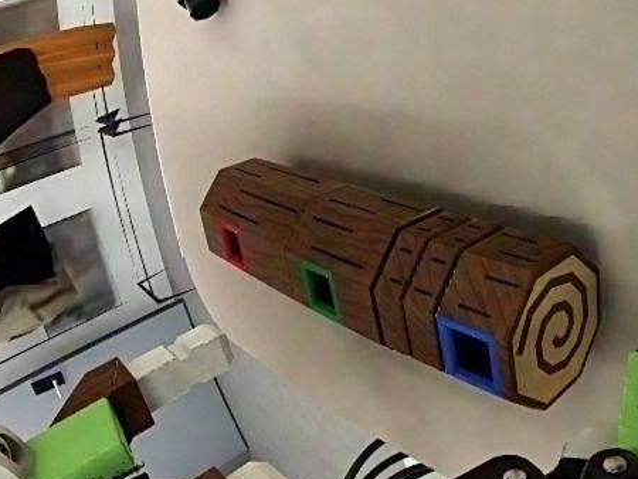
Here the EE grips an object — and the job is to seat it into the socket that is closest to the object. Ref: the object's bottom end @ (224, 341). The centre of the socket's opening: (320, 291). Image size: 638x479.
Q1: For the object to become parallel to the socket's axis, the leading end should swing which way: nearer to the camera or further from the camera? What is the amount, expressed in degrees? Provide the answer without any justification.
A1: 0°

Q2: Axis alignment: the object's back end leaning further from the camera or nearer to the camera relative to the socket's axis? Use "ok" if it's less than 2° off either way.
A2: ok

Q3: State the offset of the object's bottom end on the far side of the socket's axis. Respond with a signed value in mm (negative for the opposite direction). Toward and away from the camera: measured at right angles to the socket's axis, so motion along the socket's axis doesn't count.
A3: -2

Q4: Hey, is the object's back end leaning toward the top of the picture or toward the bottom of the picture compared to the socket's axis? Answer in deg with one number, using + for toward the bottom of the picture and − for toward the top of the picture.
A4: 0

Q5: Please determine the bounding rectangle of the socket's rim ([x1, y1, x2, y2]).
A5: [305, 268, 335, 315]

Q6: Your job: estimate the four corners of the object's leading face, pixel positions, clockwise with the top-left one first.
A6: (213, 322), (226, 332), (236, 360), (222, 350)

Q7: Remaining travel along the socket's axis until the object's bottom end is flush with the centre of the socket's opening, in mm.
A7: 41 mm

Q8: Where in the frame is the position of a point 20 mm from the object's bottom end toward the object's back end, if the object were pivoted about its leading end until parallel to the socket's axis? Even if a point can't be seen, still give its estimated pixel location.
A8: (172, 369)

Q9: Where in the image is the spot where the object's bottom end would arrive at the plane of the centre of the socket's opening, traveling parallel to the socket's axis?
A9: (322, 290)
